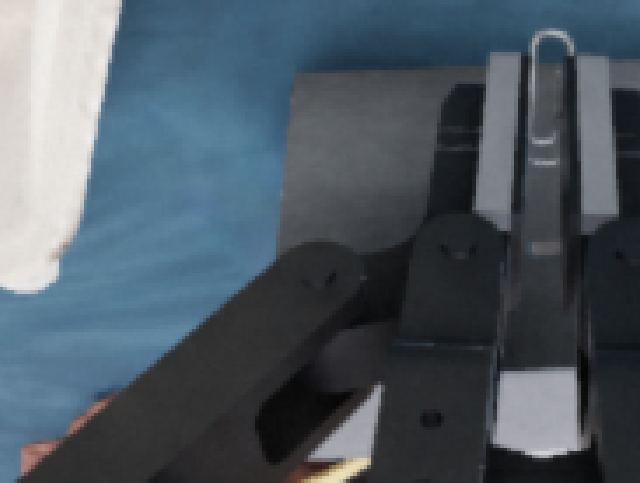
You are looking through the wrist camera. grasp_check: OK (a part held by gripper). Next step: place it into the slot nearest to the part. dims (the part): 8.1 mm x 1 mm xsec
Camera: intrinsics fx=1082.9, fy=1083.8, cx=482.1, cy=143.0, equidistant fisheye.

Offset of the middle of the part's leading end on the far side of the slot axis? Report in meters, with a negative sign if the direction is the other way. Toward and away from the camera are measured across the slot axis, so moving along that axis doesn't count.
0.0019
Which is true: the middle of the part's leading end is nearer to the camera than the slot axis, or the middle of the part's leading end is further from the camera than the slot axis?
further
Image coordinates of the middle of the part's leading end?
x=542, y=164
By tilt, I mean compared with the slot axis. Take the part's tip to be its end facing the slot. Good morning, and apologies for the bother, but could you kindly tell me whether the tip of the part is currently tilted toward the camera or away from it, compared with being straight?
Toward
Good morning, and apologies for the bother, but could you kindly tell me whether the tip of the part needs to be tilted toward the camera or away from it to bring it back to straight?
Away
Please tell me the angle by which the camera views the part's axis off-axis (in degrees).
45°
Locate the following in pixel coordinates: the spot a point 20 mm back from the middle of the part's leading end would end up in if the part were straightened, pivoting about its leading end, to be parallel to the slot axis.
x=546, y=82
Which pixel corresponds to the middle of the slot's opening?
x=558, y=247
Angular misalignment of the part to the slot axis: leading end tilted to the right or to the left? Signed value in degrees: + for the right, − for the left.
0
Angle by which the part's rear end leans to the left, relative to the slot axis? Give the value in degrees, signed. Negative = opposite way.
0
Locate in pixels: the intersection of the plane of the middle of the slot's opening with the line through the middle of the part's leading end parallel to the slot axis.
x=538, y=238
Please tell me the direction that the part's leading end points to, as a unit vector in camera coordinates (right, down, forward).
[0.00, 0.72, 0.69]
